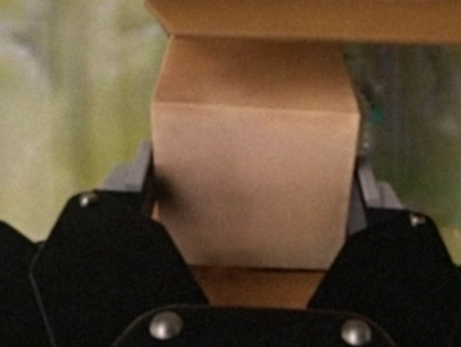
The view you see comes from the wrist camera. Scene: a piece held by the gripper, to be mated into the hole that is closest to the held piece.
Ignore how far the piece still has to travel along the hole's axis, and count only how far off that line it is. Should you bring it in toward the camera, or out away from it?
Out away from it

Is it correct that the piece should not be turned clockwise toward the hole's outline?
Yes

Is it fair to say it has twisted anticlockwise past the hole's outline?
No

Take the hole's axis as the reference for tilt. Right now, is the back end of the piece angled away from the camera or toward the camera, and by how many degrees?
Toward the camera, 9 degrees
